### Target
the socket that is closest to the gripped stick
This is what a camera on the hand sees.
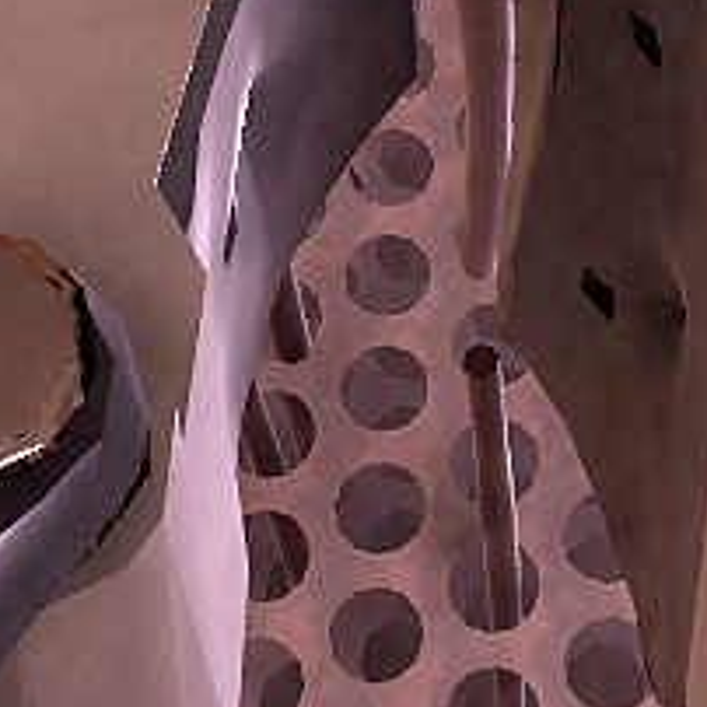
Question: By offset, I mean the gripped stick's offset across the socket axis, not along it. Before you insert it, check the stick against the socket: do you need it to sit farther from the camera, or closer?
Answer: Farther
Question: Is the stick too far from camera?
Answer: No
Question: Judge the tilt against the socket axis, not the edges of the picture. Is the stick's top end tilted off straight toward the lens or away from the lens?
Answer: Toward the lens, 12 degrees.
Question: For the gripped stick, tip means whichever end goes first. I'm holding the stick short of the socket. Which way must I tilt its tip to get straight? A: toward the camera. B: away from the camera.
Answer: A
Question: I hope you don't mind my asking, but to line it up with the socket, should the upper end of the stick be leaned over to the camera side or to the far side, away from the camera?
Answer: Far side
